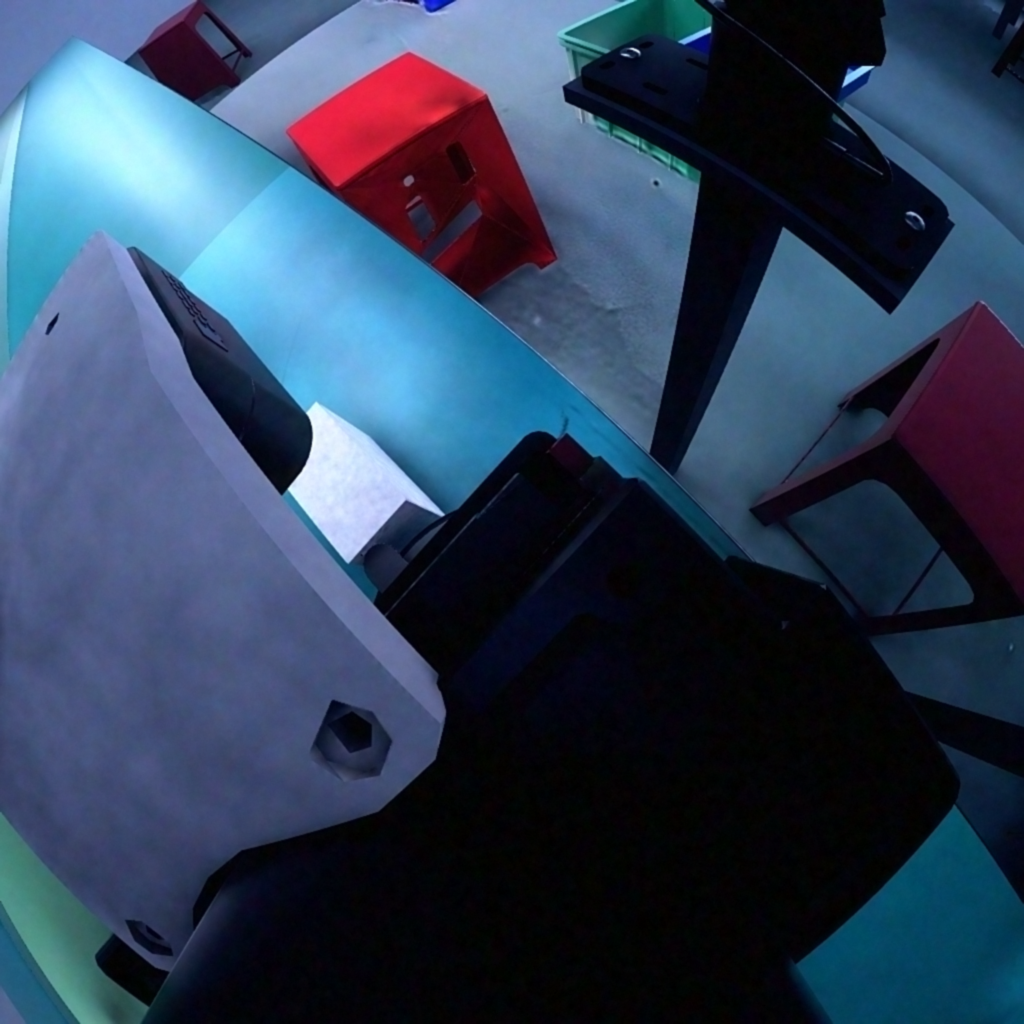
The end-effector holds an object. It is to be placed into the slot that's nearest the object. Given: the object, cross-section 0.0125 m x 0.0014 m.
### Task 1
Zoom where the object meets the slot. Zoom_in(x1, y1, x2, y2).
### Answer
zoom_in(320, 490, 420, 590)
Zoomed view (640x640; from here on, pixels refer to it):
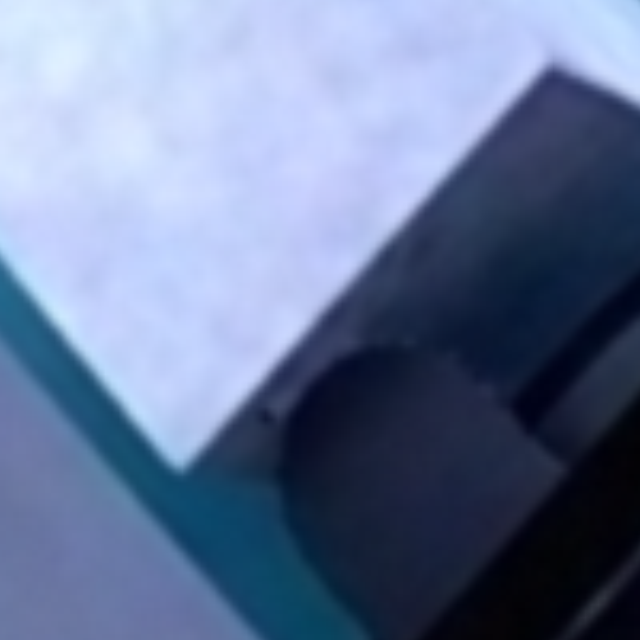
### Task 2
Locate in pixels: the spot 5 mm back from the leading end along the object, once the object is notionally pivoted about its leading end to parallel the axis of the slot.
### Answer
(383, 454)
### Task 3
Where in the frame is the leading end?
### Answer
(320, 382)
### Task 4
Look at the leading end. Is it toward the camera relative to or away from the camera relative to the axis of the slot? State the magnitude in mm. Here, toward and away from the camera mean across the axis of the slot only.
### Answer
Away, 1.1 mm
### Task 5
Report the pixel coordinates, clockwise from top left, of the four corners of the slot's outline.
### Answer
(435, 219), (455, 226), (278, 422), (256, 418)
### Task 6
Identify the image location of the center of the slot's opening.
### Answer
(355, 322)
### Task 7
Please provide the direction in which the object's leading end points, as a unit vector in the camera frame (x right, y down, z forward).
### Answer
[-0.69, -0.64, 0.33]
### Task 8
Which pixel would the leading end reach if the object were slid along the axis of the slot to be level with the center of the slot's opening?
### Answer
(312, 373)
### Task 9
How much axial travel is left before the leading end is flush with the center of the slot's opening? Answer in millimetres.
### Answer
0.6 mm
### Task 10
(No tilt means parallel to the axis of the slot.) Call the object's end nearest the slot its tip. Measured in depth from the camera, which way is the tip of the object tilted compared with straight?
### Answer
Away from the camera
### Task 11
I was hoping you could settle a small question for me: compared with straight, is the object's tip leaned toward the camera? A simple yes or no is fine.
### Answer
No
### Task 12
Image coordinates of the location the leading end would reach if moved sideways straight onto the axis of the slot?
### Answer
(363, 331)
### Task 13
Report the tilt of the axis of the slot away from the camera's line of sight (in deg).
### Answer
67.1°
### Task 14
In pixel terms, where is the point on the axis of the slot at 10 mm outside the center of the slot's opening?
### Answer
(484, 468)
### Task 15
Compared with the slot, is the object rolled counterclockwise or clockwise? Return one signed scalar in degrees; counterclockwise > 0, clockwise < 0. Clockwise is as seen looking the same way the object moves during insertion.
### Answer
-2.7
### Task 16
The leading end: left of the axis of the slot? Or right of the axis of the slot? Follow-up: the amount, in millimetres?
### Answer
Left, 3.2 mm
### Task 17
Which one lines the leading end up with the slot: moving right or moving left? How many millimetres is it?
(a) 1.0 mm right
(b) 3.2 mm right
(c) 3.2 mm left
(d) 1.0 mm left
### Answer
b
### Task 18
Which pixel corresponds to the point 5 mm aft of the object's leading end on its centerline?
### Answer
(380, 452)
